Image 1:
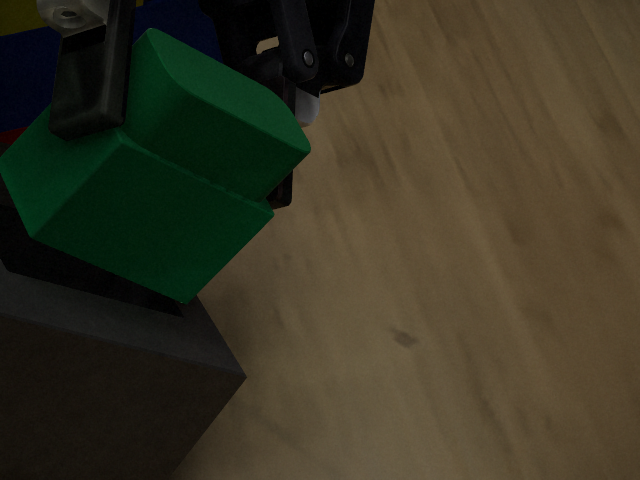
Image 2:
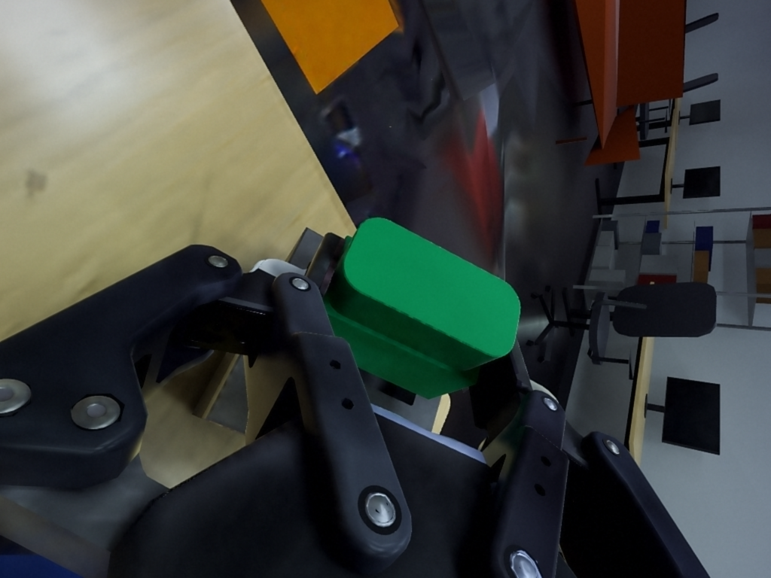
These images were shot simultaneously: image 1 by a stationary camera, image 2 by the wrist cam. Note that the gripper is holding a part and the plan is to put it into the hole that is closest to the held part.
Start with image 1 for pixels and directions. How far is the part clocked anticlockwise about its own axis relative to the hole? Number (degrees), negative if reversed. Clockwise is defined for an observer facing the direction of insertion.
-1

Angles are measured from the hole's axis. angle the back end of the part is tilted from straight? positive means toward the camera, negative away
-2°

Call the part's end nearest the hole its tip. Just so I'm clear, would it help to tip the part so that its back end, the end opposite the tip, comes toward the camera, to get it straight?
Yes

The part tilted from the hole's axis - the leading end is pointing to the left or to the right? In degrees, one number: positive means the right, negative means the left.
-7

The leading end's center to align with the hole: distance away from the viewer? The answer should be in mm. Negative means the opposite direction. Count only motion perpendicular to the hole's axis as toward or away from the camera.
2

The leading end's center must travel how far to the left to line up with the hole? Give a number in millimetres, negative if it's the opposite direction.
0

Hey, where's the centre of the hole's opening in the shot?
(76, 257)

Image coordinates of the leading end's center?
(92, 234)

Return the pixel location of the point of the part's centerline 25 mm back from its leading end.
(151, 173)

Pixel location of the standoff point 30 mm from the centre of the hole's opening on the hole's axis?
(135, 177)

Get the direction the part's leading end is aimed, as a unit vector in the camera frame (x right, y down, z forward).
[-0.67, 0.67, 0.31]

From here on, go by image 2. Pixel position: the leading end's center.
(376, 337)

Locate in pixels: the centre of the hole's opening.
(363, 342)

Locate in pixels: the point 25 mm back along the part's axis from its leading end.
(397, 319)

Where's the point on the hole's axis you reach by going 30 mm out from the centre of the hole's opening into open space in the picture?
(392, 330)

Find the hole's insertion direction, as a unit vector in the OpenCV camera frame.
[-0.42, 0.27, 0.86]

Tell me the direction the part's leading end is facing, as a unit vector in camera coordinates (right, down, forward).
[-0.34, 0.38, 0.86]

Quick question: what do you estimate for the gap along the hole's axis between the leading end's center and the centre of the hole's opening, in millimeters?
9 mm

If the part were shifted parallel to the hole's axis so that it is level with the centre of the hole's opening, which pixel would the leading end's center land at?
(368, 341)

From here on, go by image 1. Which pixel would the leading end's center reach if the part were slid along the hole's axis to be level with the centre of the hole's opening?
(74, 259)
